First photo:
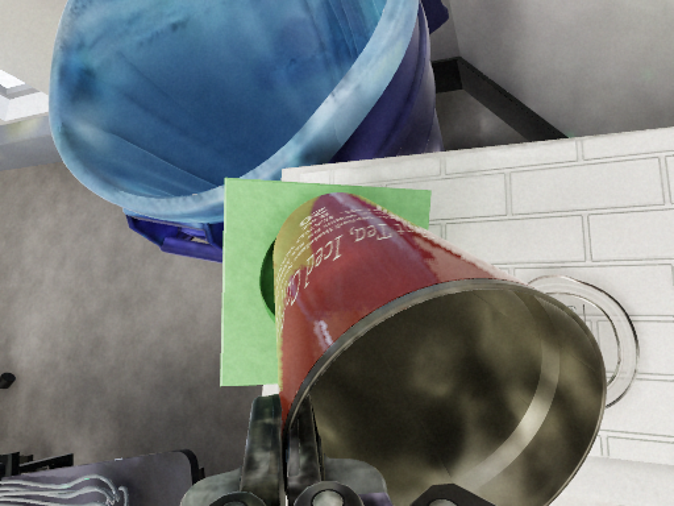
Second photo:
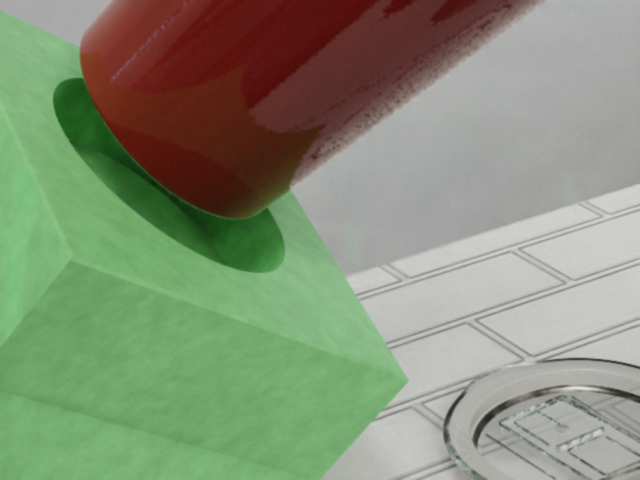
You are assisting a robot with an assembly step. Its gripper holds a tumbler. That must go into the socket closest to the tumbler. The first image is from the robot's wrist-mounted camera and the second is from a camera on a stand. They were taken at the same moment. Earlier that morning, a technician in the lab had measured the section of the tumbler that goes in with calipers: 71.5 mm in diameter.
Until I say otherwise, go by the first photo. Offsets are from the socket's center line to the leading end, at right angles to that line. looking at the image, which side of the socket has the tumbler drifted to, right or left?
right

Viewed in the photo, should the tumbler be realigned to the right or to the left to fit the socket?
Left

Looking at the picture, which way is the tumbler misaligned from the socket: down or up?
Up

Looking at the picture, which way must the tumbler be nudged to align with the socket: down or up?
Down

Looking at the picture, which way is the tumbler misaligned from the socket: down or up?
Up

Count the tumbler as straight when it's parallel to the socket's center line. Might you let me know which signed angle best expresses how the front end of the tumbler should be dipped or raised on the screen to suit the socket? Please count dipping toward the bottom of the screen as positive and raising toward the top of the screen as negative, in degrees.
+11°

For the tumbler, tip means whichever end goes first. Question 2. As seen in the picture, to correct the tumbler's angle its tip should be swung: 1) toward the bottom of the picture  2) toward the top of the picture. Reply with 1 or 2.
1

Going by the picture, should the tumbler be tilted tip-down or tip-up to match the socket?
tip-down
